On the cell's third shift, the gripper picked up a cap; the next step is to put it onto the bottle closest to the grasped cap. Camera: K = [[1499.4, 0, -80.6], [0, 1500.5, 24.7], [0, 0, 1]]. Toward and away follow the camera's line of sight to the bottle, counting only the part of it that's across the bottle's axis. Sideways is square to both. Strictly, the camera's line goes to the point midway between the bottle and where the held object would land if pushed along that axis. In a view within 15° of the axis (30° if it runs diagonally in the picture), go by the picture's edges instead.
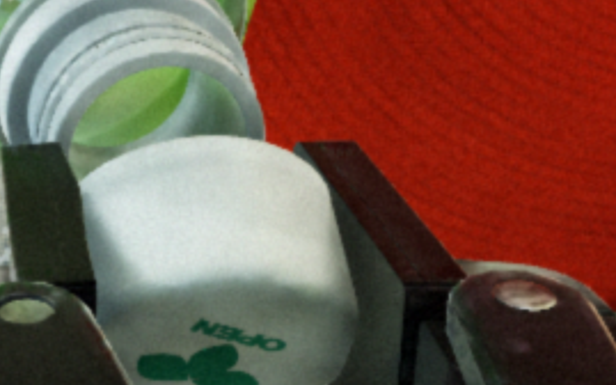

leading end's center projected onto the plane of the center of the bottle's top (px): (159, 167)
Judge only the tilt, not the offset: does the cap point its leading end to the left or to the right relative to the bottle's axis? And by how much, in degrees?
right, 17°
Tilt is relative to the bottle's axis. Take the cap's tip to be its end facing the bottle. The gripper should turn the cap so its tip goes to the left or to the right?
So the tip goes to the left.
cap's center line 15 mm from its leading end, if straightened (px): (236, 294)
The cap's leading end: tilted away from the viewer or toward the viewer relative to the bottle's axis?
toward
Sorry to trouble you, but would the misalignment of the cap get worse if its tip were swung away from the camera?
No
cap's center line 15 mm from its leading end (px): (212, 338)
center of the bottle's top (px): (159, 151)
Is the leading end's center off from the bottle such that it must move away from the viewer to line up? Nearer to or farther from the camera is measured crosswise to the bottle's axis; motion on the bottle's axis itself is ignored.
no
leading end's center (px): (190, 217)
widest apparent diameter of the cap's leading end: 279 px
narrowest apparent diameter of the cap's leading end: 161 px
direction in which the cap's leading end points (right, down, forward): [-0.02, -0.72, 0.69]
